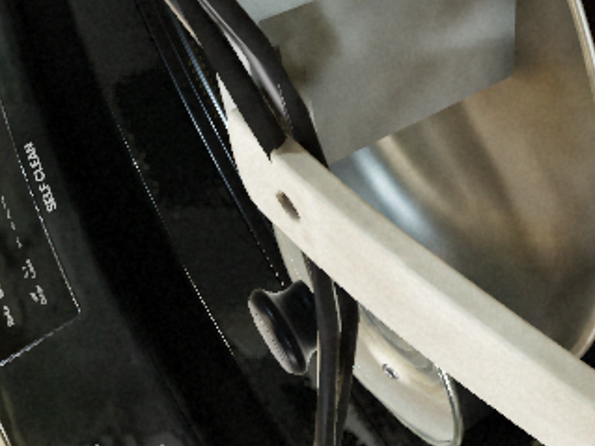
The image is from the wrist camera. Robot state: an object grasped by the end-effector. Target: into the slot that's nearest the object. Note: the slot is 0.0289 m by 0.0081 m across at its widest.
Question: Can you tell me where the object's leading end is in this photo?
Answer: (242, 144)
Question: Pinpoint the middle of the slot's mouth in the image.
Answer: (293, 98)
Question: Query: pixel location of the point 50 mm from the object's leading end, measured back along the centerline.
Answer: (398, 283)
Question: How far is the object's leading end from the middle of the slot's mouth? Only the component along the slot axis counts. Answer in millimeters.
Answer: 1.2 mm
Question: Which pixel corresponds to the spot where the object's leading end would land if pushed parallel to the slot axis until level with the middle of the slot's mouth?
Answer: (239, 141)
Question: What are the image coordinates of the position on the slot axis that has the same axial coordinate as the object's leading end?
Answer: (295, 101)
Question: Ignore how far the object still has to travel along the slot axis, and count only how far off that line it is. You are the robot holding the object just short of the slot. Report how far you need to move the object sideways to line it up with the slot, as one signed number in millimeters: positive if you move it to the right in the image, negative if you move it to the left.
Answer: +15.0 mm
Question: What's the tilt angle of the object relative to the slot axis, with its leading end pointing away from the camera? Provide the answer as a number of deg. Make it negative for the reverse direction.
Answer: -7
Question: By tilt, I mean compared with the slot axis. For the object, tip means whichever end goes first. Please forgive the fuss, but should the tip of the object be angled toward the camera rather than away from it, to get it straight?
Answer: No
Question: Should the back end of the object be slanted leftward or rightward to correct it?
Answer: It should be slanted leftward.
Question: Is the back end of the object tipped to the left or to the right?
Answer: right
